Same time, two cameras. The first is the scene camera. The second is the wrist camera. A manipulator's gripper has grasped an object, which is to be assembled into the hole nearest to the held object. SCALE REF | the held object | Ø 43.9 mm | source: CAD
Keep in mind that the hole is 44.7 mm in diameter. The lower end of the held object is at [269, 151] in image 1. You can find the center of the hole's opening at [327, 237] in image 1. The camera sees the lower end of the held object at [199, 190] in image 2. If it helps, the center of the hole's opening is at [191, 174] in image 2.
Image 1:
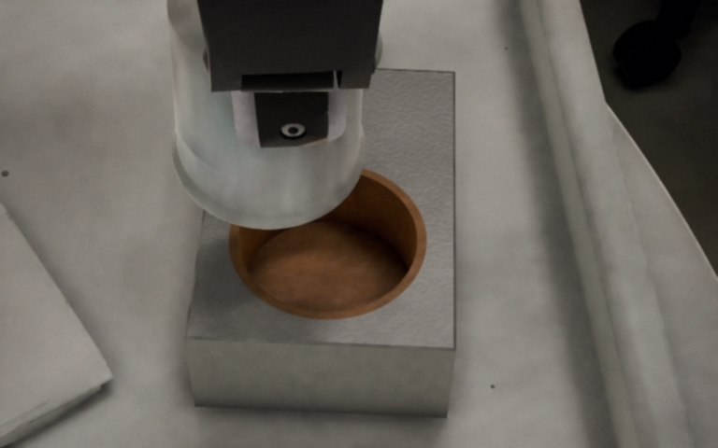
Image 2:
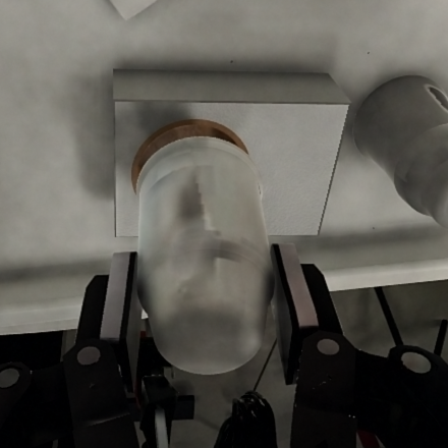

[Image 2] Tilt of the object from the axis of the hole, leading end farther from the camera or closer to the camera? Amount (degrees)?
1° closer
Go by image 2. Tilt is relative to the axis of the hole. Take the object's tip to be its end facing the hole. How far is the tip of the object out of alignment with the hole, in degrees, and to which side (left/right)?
5 degrees, right
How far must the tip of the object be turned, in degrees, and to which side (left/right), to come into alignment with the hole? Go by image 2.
5 degrees, left
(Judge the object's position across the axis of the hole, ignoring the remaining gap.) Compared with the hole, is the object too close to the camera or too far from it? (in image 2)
Too close
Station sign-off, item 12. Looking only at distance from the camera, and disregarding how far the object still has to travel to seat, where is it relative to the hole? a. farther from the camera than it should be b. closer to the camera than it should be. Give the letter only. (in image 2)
b
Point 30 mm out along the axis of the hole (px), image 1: [327, 158]
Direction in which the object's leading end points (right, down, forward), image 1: [-0.05, 0.55, 0.83]
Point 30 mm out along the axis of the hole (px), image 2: [200, 215]
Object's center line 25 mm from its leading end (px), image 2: [202, 234]
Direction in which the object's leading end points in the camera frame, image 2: [-0.01, -0.62, 0.78]
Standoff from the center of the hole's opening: 33.9 mm
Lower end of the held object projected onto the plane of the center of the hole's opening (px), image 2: [188, 145]
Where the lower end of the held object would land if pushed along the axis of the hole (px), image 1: [274, 241]
